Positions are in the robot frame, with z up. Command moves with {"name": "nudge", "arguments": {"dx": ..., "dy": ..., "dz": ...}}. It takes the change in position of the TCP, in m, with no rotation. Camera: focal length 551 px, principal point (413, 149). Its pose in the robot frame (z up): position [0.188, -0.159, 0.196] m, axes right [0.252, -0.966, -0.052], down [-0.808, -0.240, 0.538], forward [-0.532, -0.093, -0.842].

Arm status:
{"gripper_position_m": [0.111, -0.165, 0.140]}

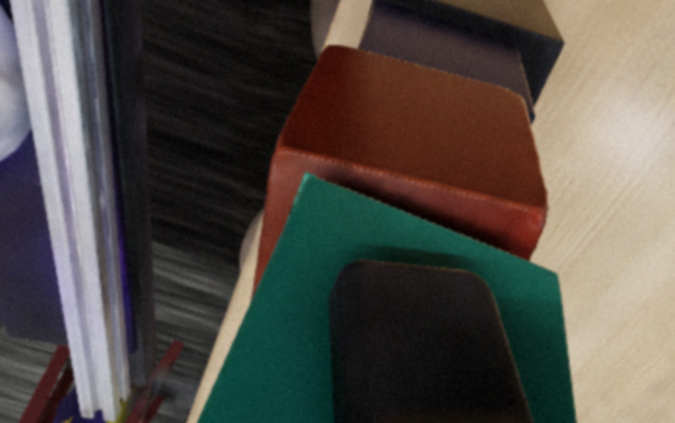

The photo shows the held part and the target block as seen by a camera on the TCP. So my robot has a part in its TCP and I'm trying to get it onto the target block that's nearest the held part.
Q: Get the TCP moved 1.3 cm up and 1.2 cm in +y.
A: {"name": "nudge", "arguments": {"dx": 0.000, "dy": 0.012, "dz": 0.013}}
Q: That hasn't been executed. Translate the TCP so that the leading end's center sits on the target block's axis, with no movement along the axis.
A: {"name": "nudge", "arguments": {"dx": -0.003, "dy": 0.000, "dz": 0.000}}
